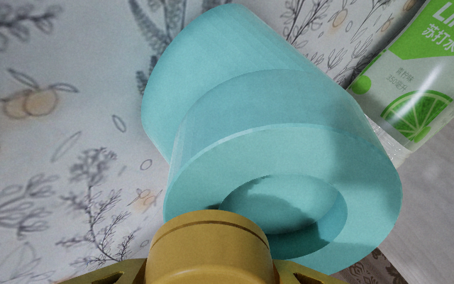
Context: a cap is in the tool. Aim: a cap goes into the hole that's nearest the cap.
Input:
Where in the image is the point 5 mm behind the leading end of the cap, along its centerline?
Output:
[209, 268]
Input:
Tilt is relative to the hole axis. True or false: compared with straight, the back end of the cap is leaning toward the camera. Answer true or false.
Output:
true
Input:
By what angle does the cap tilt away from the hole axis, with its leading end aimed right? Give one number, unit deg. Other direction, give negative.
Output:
-2
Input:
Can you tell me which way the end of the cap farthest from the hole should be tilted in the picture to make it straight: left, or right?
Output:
Left
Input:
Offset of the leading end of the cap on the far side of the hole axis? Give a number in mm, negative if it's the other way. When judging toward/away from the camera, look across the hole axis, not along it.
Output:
-1.6
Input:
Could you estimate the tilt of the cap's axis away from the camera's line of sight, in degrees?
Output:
51 degrees
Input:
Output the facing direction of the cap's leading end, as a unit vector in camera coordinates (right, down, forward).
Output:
[-0.03, -0.55, 0.83]
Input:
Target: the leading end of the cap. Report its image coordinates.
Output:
[210, 251]
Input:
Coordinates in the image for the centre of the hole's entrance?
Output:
[281, 221]
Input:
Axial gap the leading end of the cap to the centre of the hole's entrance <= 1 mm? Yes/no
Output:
No
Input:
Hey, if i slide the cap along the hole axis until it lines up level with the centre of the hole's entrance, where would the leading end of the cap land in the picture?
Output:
[211, 221]
